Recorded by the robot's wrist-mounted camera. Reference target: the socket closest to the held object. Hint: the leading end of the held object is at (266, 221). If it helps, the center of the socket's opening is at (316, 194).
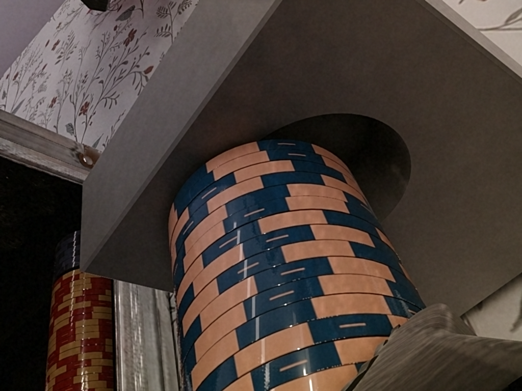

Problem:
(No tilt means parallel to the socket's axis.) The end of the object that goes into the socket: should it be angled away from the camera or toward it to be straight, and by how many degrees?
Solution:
Toward the camera, 7°
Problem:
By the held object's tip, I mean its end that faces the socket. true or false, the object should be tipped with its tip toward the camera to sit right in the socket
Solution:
true
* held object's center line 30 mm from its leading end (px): (303, 341)
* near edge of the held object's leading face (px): (236, 146)
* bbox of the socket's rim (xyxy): [219, 113, 411, 257]
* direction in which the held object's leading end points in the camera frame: [-0.19, -0.61, 0.77]
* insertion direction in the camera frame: [-0.21, -0.70, 0.69]
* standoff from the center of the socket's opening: 3.3 mm
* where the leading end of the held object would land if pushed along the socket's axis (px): (263, 210)
